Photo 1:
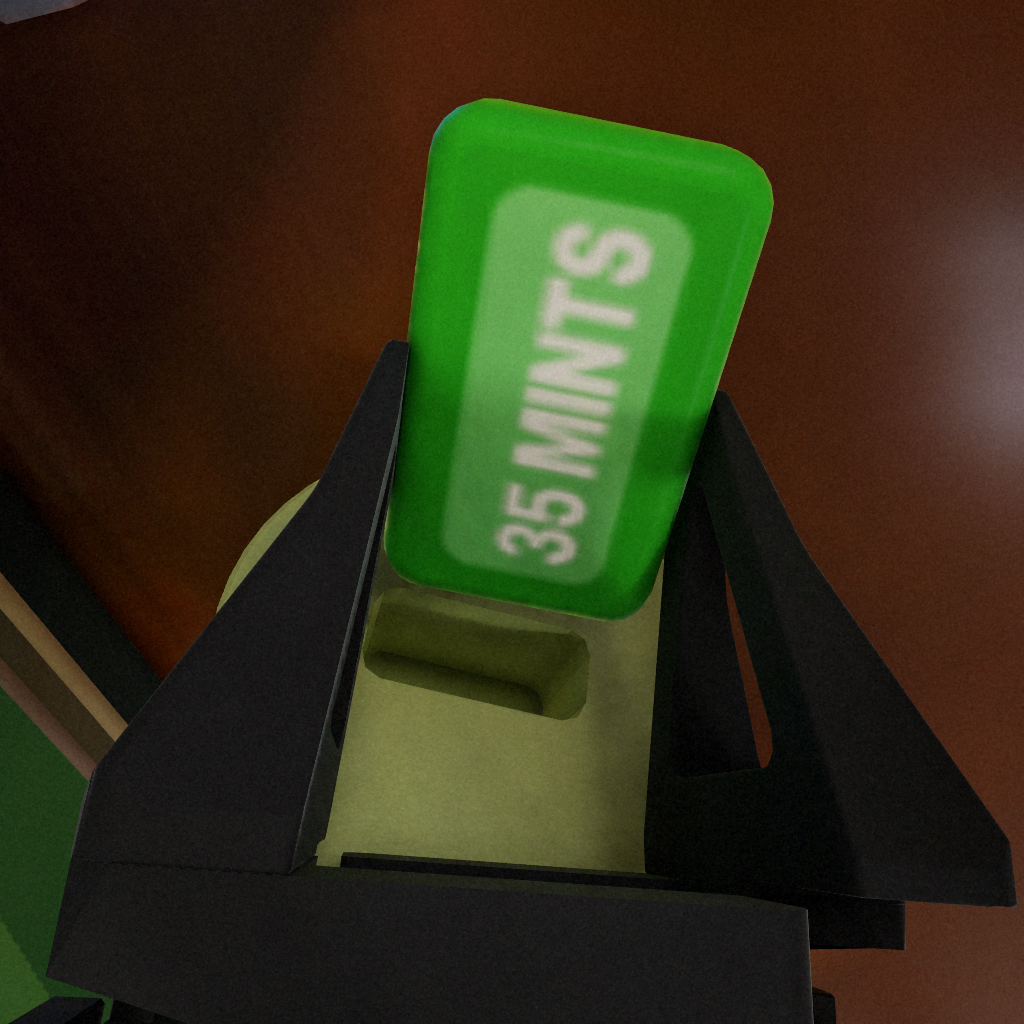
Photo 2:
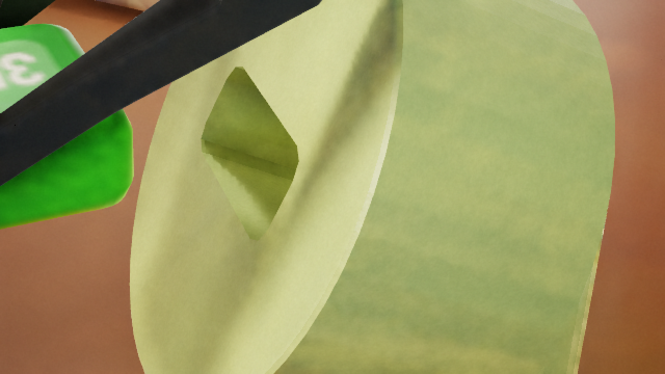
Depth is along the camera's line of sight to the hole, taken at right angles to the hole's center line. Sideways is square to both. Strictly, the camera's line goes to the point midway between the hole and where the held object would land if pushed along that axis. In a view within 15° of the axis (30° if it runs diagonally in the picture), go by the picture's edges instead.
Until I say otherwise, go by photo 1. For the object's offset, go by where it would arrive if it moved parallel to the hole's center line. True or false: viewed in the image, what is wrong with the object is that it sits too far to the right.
False

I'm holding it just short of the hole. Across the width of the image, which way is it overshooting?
To the left.

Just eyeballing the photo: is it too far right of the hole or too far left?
It's too far left.

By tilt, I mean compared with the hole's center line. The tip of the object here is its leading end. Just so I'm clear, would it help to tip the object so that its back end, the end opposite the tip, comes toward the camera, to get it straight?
Yes

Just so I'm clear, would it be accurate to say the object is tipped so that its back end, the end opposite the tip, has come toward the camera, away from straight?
No

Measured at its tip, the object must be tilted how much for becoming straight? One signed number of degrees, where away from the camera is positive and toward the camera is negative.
+23.0°

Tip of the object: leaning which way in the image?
Right

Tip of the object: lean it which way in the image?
Left

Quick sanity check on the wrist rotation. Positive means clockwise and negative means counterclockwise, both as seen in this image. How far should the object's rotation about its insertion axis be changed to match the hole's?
-2.9°

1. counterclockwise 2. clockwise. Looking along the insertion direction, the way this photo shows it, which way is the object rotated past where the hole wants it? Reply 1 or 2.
2

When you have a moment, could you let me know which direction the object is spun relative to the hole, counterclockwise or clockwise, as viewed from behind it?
Clockwise
